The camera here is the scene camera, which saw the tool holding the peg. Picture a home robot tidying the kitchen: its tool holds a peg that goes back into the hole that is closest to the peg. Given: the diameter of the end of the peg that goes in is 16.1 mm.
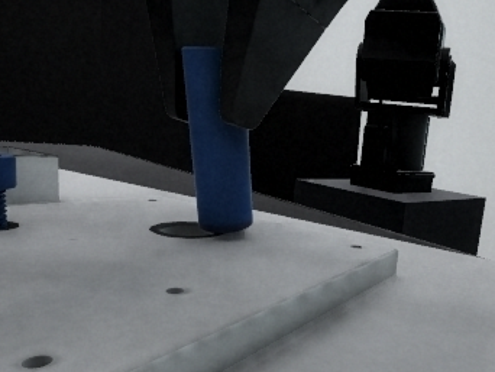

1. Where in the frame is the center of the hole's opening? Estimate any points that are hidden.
(189, 229)

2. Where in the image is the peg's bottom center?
(226, 224)

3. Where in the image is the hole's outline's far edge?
(190, 223)

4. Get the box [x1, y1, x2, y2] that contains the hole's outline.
[158, 223, 218, 235]

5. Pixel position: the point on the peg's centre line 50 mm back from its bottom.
(212, 47)

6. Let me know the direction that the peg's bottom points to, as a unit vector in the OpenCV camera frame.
[-0.02, 0.94, 0.35]

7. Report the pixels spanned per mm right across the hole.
3.5

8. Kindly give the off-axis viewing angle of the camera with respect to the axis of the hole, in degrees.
77°

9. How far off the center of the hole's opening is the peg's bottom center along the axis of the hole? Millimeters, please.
2.2 mm

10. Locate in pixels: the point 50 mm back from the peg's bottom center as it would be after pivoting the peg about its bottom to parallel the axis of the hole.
(234, 51)

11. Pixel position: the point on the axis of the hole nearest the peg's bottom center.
(189, 221)

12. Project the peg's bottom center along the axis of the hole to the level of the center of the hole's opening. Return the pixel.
(226, 231)

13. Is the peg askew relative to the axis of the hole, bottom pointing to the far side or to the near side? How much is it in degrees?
Far side, 7°

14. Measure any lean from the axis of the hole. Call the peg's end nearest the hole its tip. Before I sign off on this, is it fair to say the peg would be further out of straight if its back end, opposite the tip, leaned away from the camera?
No

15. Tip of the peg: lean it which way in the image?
Left

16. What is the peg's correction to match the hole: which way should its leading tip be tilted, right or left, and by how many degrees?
Left, 7 degrees
